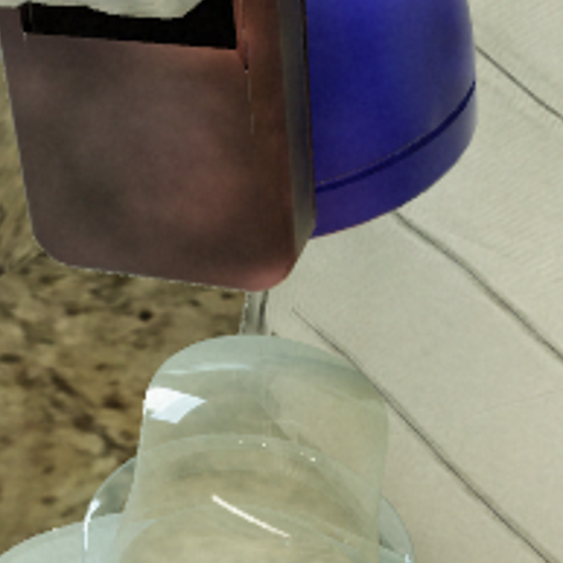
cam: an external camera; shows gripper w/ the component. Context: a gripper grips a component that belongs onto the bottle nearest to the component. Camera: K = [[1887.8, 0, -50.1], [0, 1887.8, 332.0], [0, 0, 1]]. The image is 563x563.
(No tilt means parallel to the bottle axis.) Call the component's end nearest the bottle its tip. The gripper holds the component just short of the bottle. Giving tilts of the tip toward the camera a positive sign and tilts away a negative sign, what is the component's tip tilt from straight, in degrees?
+4°

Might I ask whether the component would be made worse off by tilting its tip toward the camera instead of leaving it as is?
Yes

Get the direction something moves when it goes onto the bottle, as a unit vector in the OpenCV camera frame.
[0.00, 0.76, 0.65]

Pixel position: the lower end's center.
(306, 156)

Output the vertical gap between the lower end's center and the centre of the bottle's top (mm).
29.7

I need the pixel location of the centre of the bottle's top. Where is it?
(265, 413)

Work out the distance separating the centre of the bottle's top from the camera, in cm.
18.0 cm

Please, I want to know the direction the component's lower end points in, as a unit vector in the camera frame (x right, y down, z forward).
[0.32, 0.81, 0.49]

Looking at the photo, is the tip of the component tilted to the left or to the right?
To the right.

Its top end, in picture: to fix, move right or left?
right

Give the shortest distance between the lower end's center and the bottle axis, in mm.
0.6
